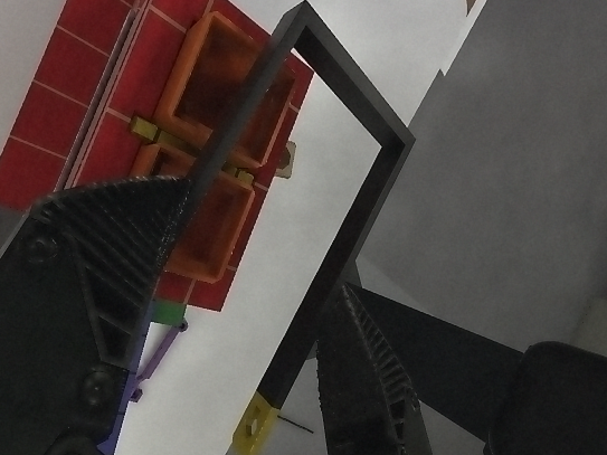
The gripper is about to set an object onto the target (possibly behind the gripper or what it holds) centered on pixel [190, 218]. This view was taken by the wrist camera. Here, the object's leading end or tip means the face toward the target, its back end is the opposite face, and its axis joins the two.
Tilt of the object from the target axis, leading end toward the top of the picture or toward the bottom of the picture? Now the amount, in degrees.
1° down
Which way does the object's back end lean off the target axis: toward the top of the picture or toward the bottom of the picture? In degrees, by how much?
1° up
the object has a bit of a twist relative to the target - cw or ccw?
cw
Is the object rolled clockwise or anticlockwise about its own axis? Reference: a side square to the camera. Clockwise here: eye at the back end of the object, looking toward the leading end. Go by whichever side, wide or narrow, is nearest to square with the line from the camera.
Clockwise
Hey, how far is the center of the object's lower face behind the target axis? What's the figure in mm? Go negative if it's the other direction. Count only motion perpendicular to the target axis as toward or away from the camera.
27.2
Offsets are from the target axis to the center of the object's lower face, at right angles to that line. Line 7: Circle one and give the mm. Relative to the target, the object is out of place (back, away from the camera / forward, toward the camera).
Back, away from the camera, 27.2 mm
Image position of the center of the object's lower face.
(258, 244)
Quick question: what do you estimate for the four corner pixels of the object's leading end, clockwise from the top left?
(283, 13), (392, 141), (236, 445), (43, 409)
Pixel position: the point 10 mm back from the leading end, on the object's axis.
(271, 248)
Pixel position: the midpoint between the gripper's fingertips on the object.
(264, 213)
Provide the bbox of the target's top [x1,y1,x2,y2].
[107, 136, 259, 287]
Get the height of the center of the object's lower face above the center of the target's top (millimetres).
5.8
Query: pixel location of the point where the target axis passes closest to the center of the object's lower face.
(196, 220)
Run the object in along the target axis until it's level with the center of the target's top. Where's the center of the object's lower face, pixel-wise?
(251, 241)
